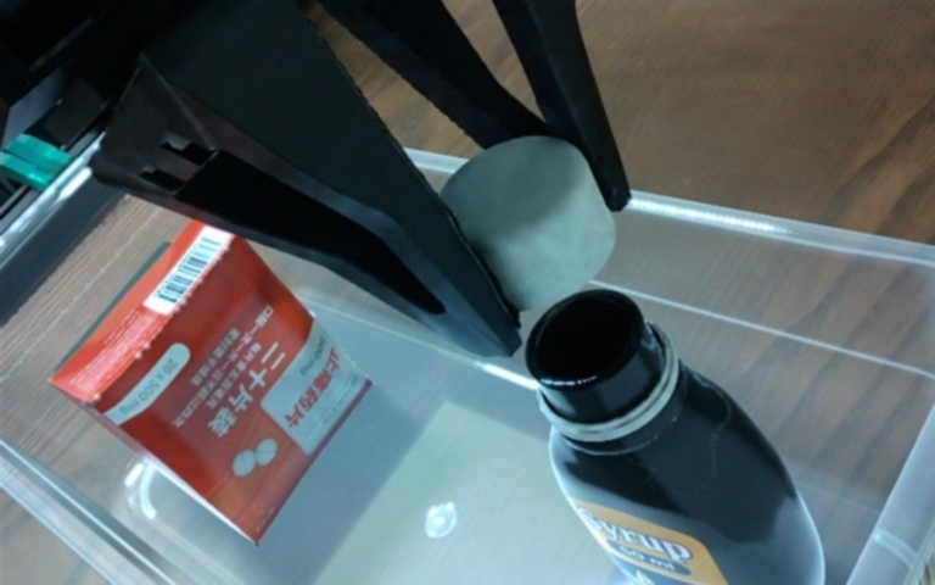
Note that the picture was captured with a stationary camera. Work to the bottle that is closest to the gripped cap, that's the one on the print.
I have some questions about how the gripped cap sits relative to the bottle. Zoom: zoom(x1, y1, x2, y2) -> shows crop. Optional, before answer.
zoom(410, 100, 750, 440)
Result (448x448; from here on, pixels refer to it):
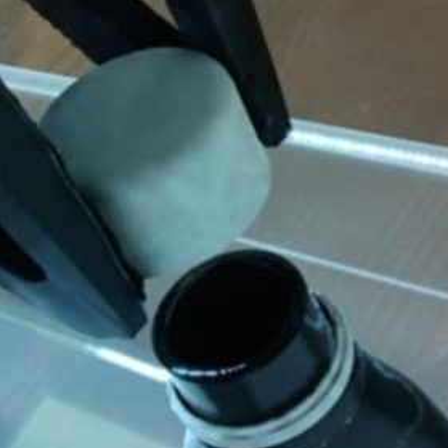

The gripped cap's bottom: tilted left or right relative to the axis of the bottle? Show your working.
Bottom at (167, 200)
10 mm back along its center line: (141, 147)
If it were straight, that would be at (137, 151)
The difference has a component of 5.4 px right
At about 7.55 px/mm, that's 5.4 / 7.55 = 0.7 mm
Its upper end leans asin(0.7 / 10) = 4° that way, so its bottom points left
Final answer: Left

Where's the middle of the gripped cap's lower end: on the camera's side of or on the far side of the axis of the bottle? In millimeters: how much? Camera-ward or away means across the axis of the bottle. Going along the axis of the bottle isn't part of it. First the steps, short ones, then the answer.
Bottom at (167, 200), bottle at (226, 312)
Gap along the axis ≈ 20.6 mm
Pushed straight on, it lands at (222, 290)
Its miss has a component of 20.9 px away from the camera
Scale that way ≈ 4.91 px/mm
Offset = 20.9 / 4.91 = 4.3 mm
Final answer: Far side, 4.3 mm

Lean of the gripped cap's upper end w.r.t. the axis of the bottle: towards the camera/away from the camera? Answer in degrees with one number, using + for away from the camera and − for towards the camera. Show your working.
If it were straight, the gripped cap would be seen about 49° from end-on
It's seen about 51° from end-on
Its upper end leans 51 - 49 = 2° away from the camera, so its bottom points towards the camera
Final answer: 2

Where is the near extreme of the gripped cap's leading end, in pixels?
(206, 261)

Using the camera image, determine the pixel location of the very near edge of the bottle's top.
(259, 366)

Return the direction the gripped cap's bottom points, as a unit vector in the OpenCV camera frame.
[0.39, 0.67, 0.63]

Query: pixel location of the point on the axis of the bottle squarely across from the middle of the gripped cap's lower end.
(170, 222)
